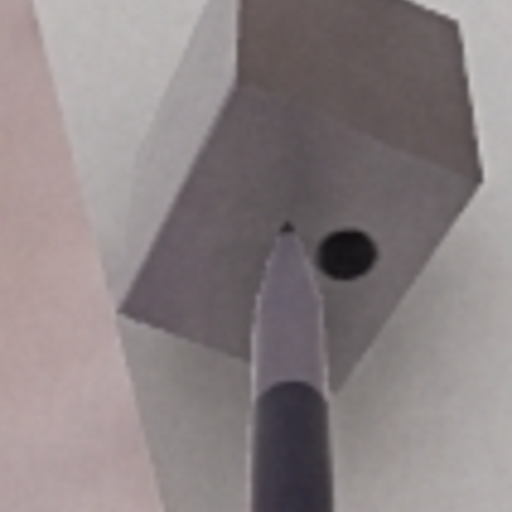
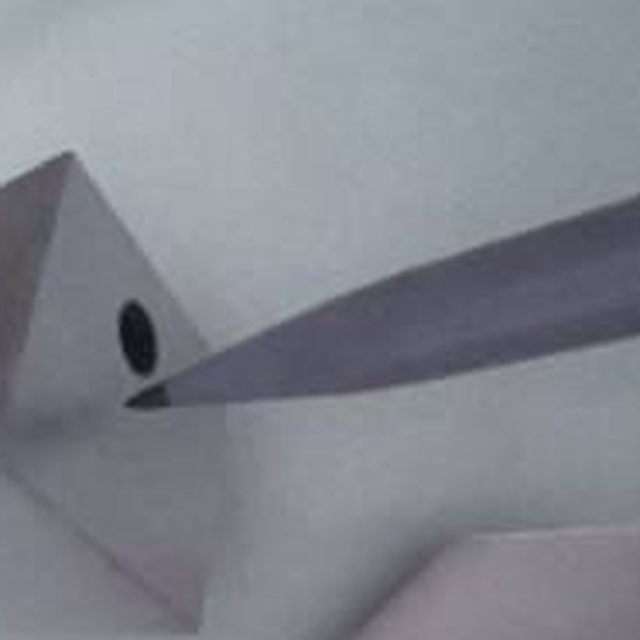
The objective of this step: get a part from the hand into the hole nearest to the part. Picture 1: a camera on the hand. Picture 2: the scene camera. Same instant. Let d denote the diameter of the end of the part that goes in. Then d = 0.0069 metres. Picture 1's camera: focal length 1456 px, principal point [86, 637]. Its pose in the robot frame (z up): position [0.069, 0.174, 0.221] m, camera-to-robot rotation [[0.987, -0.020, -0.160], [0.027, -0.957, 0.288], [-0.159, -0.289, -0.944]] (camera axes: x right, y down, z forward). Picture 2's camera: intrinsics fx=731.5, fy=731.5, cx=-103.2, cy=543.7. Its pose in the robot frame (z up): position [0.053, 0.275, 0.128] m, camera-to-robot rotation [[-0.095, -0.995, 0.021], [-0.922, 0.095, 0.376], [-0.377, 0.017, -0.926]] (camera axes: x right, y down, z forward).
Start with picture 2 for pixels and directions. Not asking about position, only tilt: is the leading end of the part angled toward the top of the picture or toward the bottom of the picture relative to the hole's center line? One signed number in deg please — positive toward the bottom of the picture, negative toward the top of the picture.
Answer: 2

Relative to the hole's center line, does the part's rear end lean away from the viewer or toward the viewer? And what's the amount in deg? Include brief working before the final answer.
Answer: If it were straight, the part would be seen about 63° from end-on
It's seen about 58° from end-on
Its rear end leans 63 - 58 = 5° toward the viewer, so its leading end points away from the viewer
Final answer: Toward, 5°

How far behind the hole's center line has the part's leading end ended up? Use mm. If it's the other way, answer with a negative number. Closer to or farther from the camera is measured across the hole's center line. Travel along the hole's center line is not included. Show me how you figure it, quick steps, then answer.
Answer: Picture 2: leading end at [126, 404], hole at [138, 339]
Picture 1: leading end at [287, 223], hole at [346, 255]
Let g be the gap along the axis, d the offset away from picture 2's camera, and s the offset downward in picture 2
s ≈ 5.9 mm
In picture 2 it looks -2.4 mm out along the axis: 0.9 g + 0.43 d - 0.02 s = -2.4
In picture 1 it looks -4.6 mm out along the axis: 0.57 g + 0.8 d + 0.16 s = -4.6
Solving: g = 1.2 mm, d = -7.8 mm
Final answer: -7.8

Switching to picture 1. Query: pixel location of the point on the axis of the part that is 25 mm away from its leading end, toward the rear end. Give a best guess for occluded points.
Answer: [288, 330]

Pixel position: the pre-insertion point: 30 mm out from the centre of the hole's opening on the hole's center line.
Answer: [353, 404]

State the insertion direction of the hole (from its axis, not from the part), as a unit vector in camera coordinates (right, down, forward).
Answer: [0.09, -0.76, 0.64]

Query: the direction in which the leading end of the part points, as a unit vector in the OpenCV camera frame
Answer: [0.09, -0.70, 0.71]

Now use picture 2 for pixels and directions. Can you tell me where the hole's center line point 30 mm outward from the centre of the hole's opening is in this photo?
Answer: [517, 224]

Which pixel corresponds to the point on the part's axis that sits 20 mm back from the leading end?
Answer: [359, 342]

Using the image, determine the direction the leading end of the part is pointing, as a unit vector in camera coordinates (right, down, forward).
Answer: [-0.62, 0.08, 0.78]

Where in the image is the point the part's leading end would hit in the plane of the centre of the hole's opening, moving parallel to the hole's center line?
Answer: [115, 407]

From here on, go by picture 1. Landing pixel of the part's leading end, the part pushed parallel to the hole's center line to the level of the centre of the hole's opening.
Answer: [287, 218]

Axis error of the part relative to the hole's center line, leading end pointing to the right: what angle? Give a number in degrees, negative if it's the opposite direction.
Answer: 0
